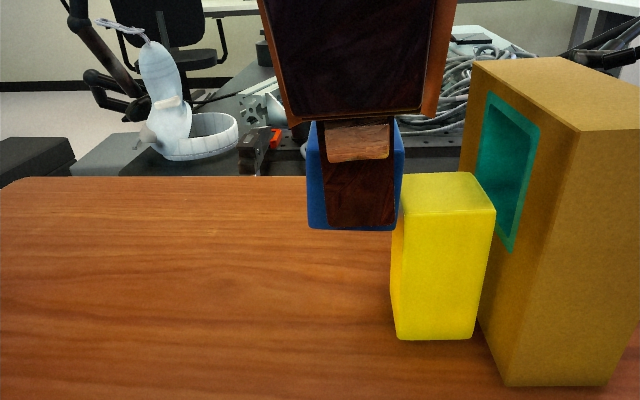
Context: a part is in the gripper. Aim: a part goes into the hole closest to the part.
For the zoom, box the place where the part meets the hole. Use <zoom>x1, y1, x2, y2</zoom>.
<zoom>250, 30, 560, 340</zoom>
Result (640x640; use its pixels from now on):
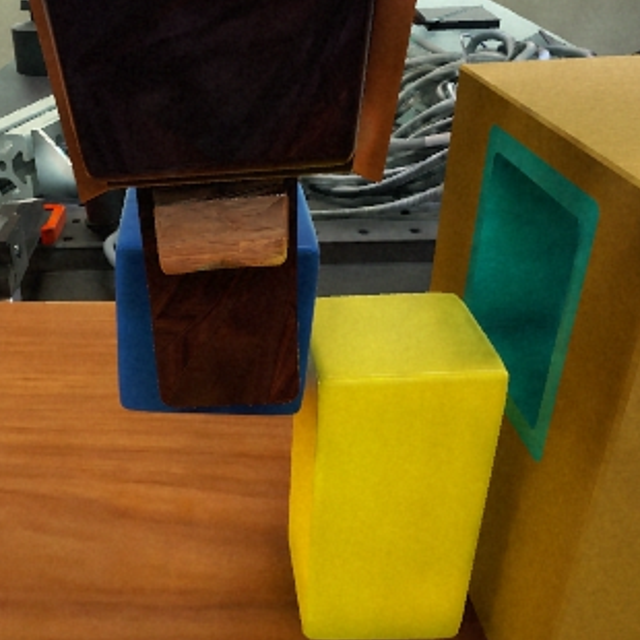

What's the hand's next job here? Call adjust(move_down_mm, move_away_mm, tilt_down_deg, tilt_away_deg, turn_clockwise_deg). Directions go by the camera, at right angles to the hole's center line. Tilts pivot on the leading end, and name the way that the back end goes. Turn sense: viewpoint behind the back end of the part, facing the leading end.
adjust(-0.2, 0.4, 4, 0, -2)

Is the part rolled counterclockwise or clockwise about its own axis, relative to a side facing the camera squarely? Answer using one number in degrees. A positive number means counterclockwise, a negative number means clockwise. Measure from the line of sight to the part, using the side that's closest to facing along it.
-28.5
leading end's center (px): (302, 293)
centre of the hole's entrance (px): (514, 284)
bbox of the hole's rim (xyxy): [465, 148, 582, 433]
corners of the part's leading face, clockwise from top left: (302, 174), (323, 248), (302, 420), (286, 326)
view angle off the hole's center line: 68.5 degrees
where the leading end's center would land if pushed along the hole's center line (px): (514, 285)
